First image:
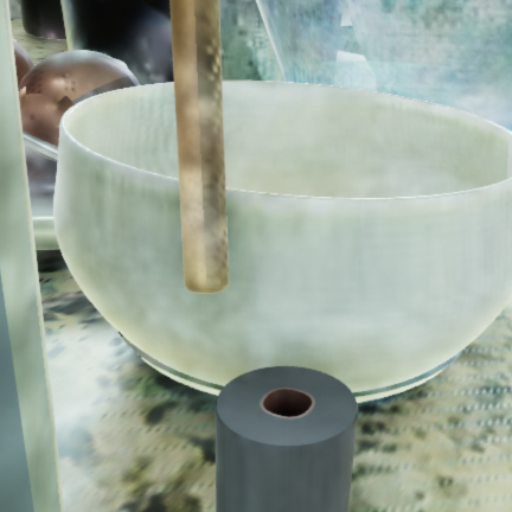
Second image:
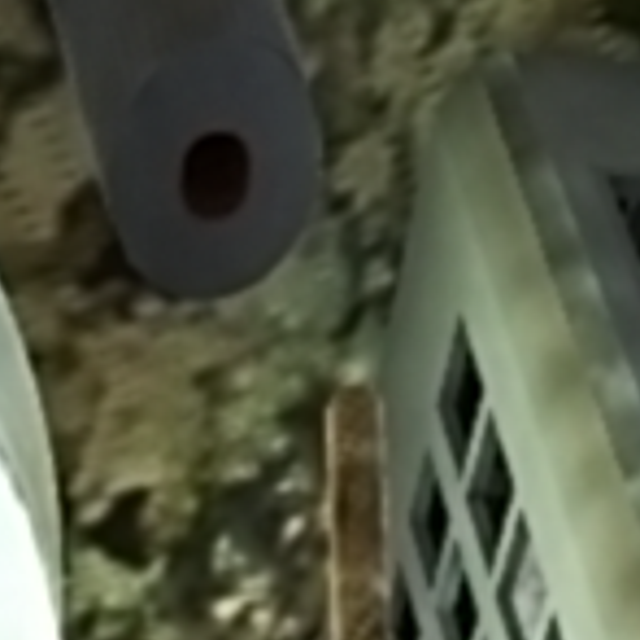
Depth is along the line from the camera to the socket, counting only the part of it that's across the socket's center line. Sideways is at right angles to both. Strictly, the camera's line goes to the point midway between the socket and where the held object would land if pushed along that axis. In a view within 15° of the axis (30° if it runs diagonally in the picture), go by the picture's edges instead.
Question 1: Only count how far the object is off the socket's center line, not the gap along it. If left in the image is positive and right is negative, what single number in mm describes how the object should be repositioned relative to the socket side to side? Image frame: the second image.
+5.9 mm
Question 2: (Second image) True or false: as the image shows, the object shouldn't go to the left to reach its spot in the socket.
False
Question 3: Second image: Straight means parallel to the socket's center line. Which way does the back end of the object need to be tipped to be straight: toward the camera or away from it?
The back end needs to be tipped toward the camera.
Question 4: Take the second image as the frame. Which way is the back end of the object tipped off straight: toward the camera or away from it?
The back end is tipped away from the camera.
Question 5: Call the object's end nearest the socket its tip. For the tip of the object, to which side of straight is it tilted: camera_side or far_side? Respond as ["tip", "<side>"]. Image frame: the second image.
["tip", "camera_side"]
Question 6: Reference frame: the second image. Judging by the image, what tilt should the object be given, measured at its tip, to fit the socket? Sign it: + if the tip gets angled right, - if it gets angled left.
-13°
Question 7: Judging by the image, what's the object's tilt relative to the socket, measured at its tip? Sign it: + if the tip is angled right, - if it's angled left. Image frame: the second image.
13°
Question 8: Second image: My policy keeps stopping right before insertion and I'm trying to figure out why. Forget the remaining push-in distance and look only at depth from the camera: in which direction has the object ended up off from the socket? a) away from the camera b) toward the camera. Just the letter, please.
a
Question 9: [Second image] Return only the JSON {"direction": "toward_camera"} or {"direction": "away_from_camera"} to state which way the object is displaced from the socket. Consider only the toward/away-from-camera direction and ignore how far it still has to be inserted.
{"direction": "away_from_camera"}
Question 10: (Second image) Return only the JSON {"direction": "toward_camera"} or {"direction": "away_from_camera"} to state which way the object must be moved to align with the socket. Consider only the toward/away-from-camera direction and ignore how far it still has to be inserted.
{"direction": "toward_camera"}
